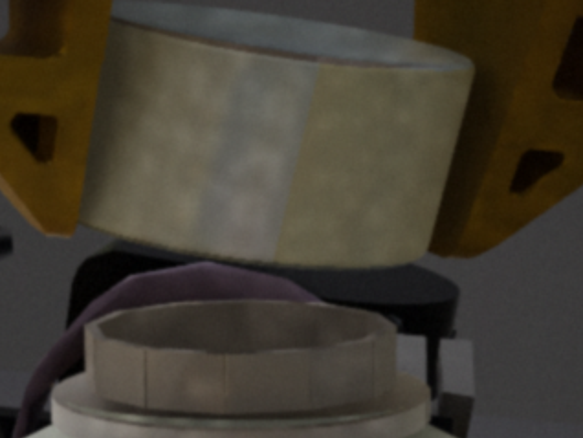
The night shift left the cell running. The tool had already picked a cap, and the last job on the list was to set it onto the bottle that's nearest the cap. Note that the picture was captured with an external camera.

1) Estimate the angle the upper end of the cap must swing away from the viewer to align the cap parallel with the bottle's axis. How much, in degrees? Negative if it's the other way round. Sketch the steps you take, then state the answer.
If it were straight, the cap would be seen about 82° from end-on
It's seen about 80° from end-on
Its upper end leans 82 - 80 = 2° toward the viewer, so its bottom points away from the viewer
Answer: 2
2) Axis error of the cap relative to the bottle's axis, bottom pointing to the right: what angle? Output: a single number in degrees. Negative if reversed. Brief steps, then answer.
Bottom at (236, 231)
20 mm back along its center line: (265, 58)
If it were straight, that would be at (235, 56)
The difference has a component of 29.9 px to the right
At about 8.86 px/mm, that's 29.9 / 8.86 = 3.4 mm
Its upper end leans asin(3.4 / 20) = 10° that way, so its bottom points to the left
Answer: -10
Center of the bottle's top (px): (236, 325)
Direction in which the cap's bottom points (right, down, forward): [-0.14, 0.95, 0.27]
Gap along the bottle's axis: 11.0 mm
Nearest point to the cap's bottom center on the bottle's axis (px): (236, 231)
